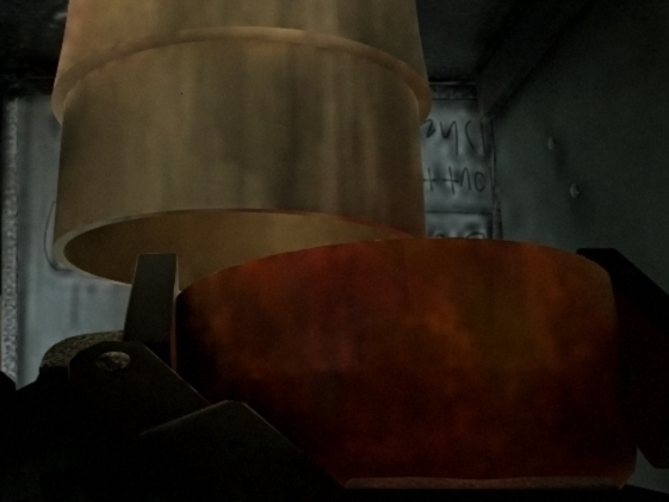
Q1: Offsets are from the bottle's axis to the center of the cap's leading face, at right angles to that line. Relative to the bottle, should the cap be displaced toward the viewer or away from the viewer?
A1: Away from the viewer
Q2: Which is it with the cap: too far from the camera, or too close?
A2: Too close to the camera, 2.5 mm.
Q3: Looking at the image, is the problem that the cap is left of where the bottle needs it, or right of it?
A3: It's right of it.
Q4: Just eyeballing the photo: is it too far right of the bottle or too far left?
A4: It's too far right.
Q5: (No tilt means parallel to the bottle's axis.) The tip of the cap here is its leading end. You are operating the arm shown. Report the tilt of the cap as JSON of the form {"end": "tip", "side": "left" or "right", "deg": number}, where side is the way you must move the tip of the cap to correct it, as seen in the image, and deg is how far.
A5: {"end": "tip", "side": "right", "deg": 2}
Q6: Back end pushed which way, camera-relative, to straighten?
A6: Away from the camera.
